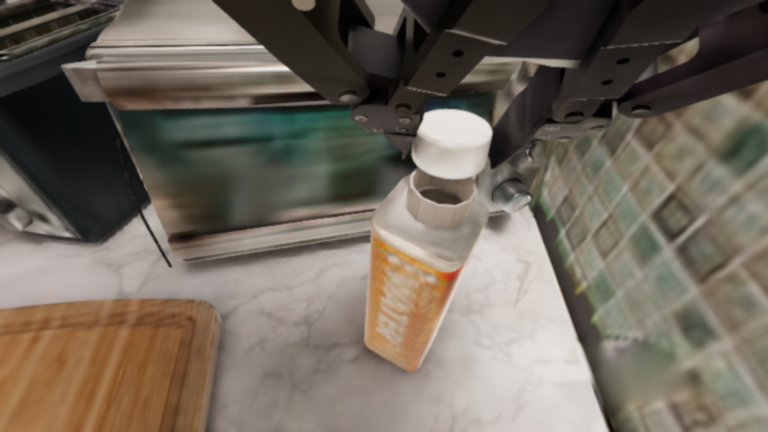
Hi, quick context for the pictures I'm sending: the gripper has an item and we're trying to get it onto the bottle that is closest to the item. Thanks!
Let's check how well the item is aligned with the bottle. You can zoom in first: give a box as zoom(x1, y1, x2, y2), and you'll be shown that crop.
zoom(370, 100, 490, 220)
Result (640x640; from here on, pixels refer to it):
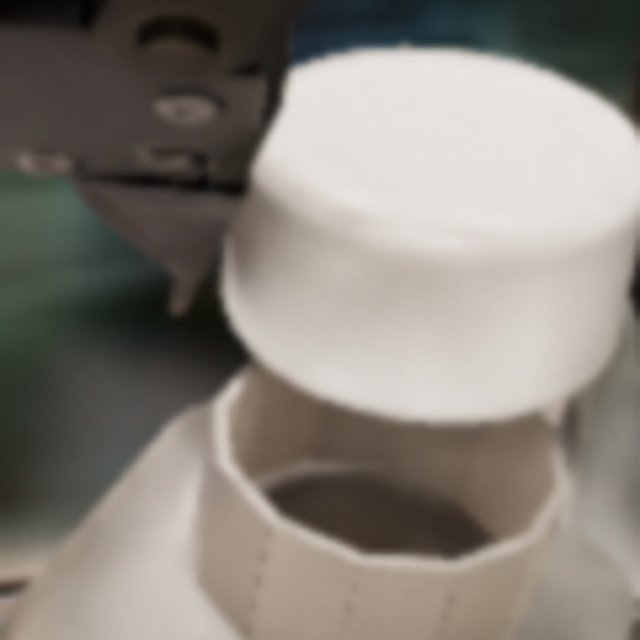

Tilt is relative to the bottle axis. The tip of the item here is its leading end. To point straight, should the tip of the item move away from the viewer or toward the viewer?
away

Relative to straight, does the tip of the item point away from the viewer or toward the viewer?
toward

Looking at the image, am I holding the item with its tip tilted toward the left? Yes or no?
No

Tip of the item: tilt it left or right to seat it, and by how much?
Left by 4°

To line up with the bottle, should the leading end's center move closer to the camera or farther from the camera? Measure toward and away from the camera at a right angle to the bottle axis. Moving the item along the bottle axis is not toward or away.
Closer

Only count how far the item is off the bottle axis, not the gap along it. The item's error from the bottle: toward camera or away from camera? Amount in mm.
Away from camera, 17.7 mm.

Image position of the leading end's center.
(416, 312)

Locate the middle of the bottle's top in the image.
(390, 445)

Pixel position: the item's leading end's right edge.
(617, 347)

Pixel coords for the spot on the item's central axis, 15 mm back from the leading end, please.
(440, 186)

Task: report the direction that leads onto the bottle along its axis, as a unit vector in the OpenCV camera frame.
[-0.08, 0.69, 0.72]

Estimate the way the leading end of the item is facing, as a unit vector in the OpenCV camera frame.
[-0.03, 0.74, 0.68]

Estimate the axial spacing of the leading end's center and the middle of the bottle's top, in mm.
4.4

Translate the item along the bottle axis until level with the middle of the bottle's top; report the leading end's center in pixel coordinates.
(408, 344)
